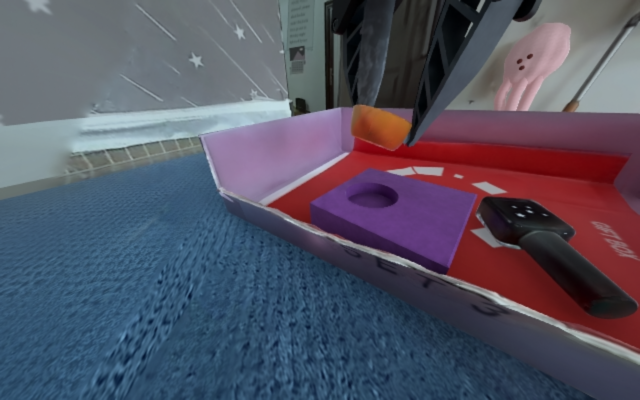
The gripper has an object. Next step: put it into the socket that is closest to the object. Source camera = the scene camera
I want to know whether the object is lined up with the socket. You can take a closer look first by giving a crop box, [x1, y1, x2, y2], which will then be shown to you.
[300, 100, 430, 230]
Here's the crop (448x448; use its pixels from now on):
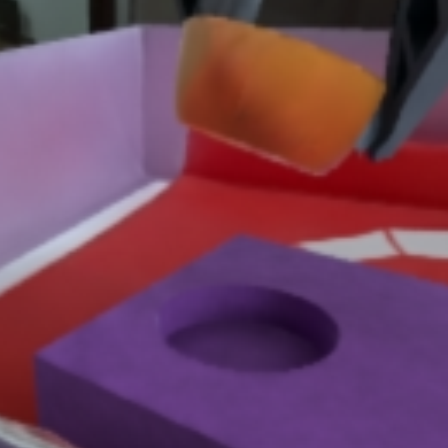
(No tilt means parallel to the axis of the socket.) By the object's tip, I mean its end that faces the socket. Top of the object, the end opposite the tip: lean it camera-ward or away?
Camera-ward
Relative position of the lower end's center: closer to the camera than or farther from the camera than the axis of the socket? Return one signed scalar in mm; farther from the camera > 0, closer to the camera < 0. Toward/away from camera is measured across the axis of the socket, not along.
1
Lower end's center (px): (247, 148)
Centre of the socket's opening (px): (244, 323)
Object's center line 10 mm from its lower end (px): (271, 95)
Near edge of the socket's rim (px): (240, 371)
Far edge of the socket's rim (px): (248, 285)
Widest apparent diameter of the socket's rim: 185 px
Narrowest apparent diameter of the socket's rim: 86 px
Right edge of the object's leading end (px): (326, 178)
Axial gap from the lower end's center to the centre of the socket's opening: 37 mm
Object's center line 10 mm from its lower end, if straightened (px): (253, 92)
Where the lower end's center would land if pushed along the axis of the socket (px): (229, 319)
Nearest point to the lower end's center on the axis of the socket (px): (265, 149)
